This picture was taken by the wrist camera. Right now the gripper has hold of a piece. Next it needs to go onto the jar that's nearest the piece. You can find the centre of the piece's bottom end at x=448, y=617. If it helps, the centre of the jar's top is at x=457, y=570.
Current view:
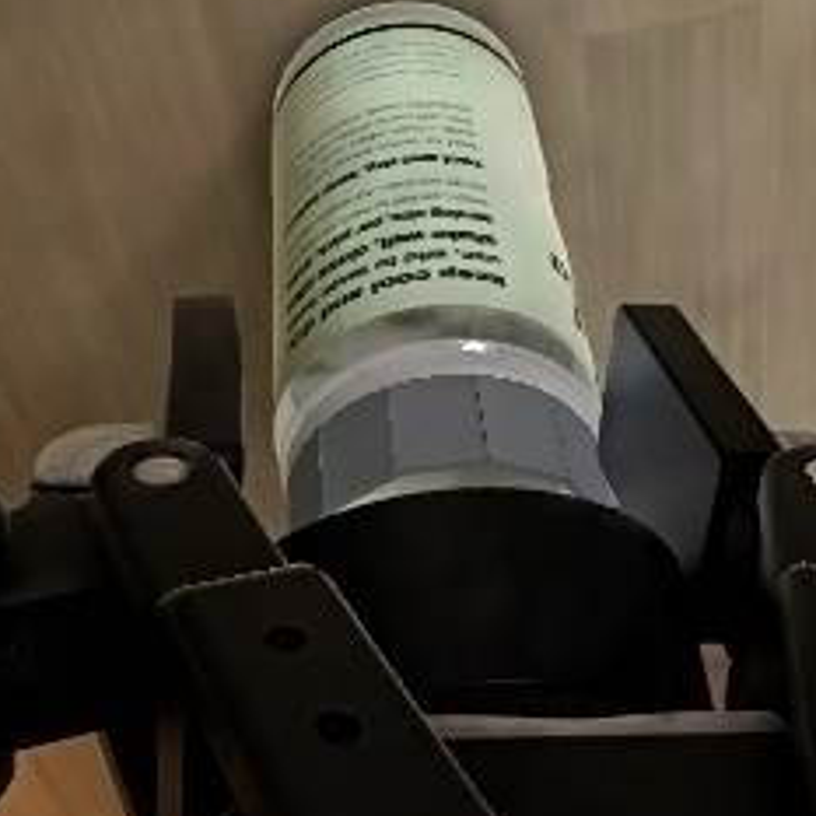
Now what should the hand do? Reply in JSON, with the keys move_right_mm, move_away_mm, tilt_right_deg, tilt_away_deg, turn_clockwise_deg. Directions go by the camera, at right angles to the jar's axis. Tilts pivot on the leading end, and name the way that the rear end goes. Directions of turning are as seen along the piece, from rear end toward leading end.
{"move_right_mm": 1.8, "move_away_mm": 27.3, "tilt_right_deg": 0, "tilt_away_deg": -8, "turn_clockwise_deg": 0}
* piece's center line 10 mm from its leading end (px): x=459, y=709
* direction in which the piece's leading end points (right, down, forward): [-0.06, -0.73, 0.68]
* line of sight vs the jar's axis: 52°
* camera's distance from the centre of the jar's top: 19.4 cm
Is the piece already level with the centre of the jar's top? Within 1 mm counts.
no
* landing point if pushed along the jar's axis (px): x=423, y=428
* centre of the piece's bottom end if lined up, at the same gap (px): x=483, y=758
